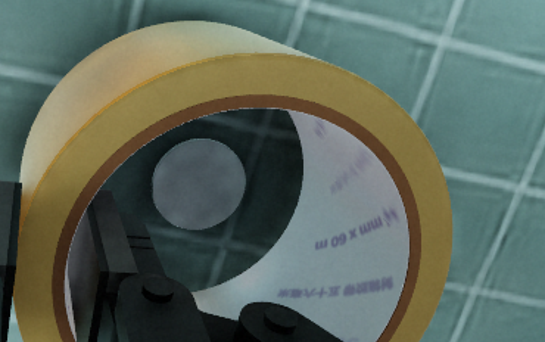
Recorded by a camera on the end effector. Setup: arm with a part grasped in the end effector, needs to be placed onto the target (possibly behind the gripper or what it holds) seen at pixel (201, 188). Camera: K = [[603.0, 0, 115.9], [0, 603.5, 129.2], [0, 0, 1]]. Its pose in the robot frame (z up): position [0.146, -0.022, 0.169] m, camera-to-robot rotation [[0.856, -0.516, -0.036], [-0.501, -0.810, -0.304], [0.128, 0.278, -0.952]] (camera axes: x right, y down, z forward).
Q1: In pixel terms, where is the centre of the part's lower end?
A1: [182, 182]
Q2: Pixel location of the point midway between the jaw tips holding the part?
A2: [46, 239]
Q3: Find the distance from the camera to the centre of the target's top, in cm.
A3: 18.1 cm
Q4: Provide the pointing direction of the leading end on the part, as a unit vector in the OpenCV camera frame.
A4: [-0.12, -0.29, 0.95]
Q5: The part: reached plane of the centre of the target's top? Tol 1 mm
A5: Yes
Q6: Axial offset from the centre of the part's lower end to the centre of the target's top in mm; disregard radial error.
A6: 0 mm
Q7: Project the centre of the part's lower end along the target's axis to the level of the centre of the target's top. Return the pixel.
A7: [182, 182]
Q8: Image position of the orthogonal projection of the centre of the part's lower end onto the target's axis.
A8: [201, 188]
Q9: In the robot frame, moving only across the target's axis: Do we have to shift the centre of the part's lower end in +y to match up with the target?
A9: No
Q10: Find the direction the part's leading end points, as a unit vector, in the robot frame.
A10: [0.01, 0.00, -1.00]
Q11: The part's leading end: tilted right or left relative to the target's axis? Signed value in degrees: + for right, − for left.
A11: 0
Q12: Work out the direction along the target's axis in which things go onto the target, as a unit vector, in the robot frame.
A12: [0.00, 0.00, -1.00]
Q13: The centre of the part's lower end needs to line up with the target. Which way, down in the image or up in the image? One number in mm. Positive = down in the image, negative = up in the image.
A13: 2
